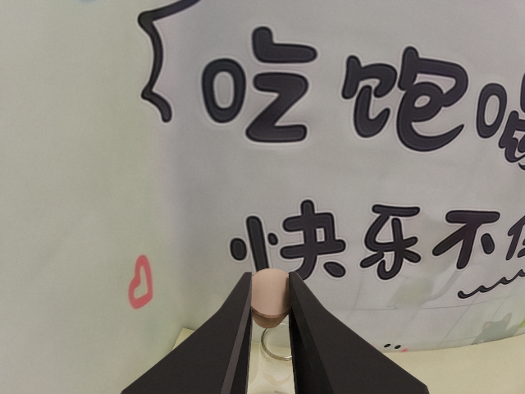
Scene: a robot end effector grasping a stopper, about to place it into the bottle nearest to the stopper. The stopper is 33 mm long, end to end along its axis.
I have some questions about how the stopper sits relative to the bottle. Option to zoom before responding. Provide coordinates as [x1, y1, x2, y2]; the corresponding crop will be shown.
[190, 220, 340, 370]
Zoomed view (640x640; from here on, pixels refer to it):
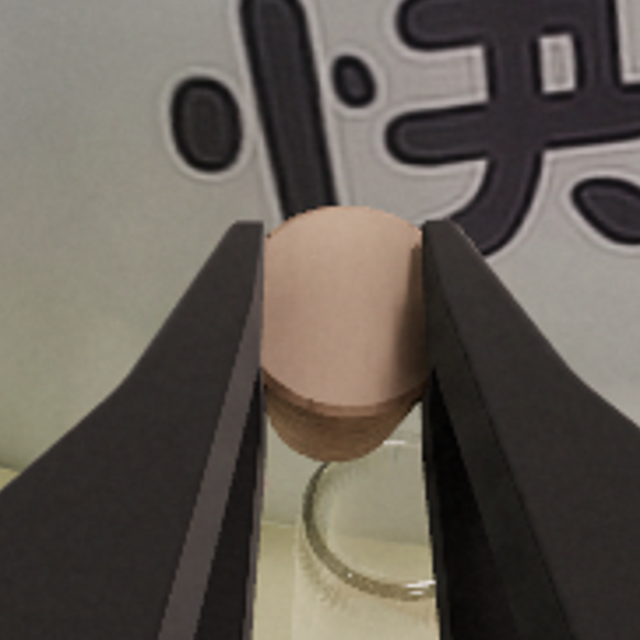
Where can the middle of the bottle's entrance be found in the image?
(406, 507)
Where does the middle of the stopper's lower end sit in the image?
(333, 400)
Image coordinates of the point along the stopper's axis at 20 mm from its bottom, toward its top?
(342, 349)
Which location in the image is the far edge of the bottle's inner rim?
(414, 442)
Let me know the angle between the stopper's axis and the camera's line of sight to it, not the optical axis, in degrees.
17
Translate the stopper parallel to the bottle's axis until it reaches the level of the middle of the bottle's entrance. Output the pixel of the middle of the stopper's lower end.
(326, 477)
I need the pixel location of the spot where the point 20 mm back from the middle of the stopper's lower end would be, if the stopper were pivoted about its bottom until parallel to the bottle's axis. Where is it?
(342, 298)
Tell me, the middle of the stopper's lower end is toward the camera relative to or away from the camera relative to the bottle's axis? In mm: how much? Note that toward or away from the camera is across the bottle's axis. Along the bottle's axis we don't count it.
3 mm away
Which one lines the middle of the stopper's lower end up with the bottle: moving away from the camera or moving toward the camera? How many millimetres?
3 mm toward
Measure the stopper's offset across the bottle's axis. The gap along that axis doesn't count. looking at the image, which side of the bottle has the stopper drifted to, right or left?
left
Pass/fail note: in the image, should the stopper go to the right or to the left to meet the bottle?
To the right
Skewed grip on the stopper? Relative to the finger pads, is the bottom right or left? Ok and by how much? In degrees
2° left
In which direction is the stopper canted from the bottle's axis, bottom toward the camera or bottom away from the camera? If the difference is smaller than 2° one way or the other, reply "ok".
away
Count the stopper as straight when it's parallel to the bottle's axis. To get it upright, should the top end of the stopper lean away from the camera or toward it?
away
